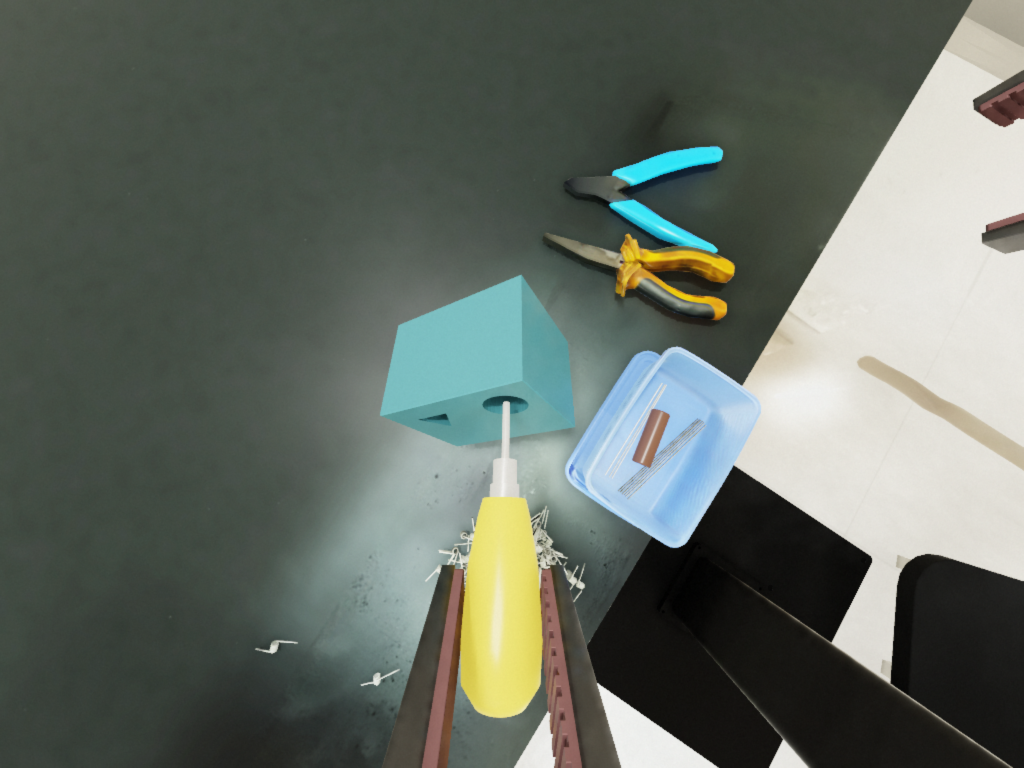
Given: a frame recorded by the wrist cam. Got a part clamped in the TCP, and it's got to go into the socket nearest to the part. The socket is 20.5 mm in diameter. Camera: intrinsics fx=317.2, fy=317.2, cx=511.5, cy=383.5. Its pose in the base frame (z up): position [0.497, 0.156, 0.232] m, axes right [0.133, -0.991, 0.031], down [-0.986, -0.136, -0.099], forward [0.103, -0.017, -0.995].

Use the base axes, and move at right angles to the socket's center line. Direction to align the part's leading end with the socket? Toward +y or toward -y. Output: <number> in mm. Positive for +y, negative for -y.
0.0

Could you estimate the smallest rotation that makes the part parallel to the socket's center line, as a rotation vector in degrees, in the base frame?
[0, 3, 0]

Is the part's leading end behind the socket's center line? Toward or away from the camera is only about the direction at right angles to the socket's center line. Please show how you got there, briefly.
Leading end at (506, 402), socket at (505, 405)
Gap along the axis ≈ 2.1 mm
Pushed straight in, it lands at (506, 398)
Its miss has a component of 7.4 px toward the viewer
Scale that way ≈ 0.93 px/mm
Offset = 7.4 / 0.93 = 8.0 mm
Final answer: No

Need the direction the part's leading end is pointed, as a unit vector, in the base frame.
[0.94, 0.10, -0.32]

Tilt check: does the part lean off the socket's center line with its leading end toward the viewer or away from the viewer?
Toward

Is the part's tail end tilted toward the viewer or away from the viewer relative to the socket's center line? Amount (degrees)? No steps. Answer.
3° away
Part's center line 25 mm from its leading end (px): (505, 463)
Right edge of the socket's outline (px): (528, 405)
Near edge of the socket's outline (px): (505, 395)
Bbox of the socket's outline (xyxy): [482, 395, 528, 414]
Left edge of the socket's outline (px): (482, 405)
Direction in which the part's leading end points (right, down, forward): [0.01, -0.91, 0.41]
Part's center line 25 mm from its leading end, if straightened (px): (505, 462)
